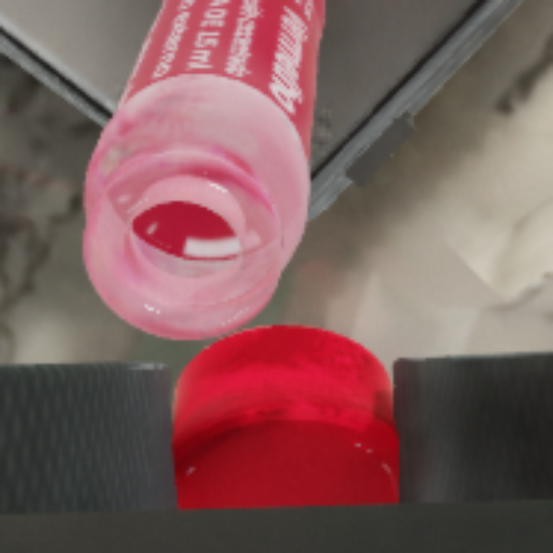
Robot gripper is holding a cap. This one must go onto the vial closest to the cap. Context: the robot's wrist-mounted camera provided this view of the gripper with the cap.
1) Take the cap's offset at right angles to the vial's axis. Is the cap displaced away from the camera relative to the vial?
Yes

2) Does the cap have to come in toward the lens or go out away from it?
in

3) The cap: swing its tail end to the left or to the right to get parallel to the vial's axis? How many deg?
left, 8°

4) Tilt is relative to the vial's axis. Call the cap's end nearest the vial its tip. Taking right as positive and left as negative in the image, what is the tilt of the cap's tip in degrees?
-8°

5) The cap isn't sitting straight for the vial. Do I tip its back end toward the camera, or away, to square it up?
Toward

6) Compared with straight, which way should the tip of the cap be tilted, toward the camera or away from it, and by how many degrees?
Away from the camera, 15°
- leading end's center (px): (283, 396)
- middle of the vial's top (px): (180, 258)
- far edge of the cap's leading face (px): (265, 463)
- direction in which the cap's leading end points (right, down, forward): [0.01, -0.61, 0.79]
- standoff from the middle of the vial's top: 7.2 mm
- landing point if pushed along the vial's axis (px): (288, 342)
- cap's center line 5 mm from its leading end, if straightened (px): (279, 437)
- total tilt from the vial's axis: 17°
